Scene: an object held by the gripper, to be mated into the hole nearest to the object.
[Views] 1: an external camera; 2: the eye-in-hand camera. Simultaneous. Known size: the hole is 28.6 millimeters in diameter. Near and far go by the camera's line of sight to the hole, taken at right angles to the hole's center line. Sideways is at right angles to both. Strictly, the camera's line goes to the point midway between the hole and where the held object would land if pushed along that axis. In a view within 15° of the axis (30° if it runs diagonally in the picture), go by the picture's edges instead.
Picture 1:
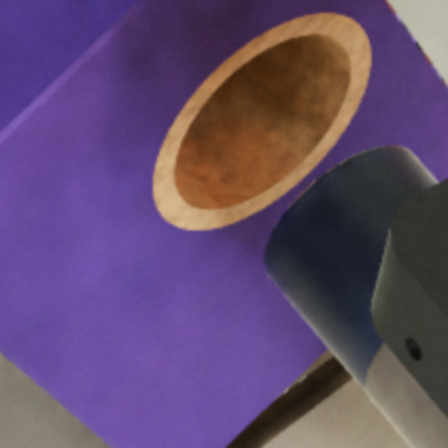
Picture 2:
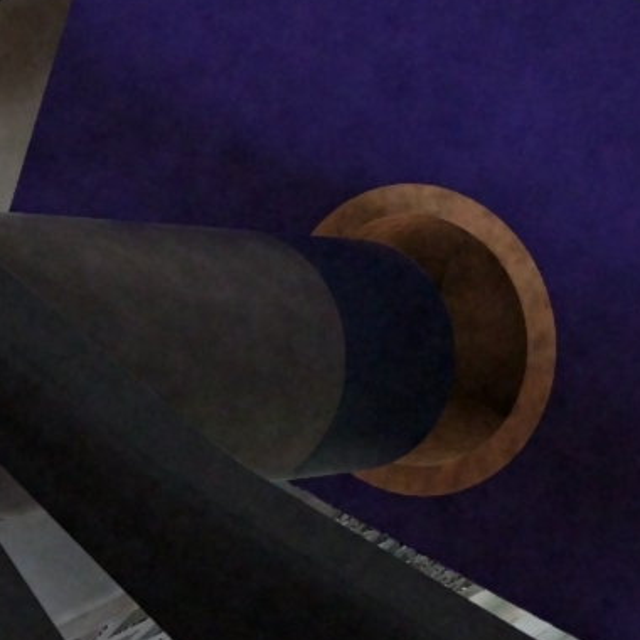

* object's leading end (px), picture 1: (339, 213)
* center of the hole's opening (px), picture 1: (263, 123)
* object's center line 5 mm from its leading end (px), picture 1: (362, 240)
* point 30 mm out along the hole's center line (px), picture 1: (410, 269)
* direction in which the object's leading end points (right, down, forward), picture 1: [-0.60, -0.70, 0.38]
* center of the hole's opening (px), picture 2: (412, 340)
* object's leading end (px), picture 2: (355, 354)
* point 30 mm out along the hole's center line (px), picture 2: (273, 367)
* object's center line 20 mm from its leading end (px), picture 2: (248, 357)
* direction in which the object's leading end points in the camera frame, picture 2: [0.49, 0.06, 0.87]
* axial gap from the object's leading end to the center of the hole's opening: 19 mm
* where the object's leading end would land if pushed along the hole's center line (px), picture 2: (436, 338)
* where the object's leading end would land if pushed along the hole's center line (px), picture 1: (248, 122)
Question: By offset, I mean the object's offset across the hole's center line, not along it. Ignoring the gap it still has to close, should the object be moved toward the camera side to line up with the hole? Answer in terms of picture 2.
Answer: No
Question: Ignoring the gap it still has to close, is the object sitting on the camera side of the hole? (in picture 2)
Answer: Yes
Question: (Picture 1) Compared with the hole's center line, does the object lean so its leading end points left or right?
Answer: right
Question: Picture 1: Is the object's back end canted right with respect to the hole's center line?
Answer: no
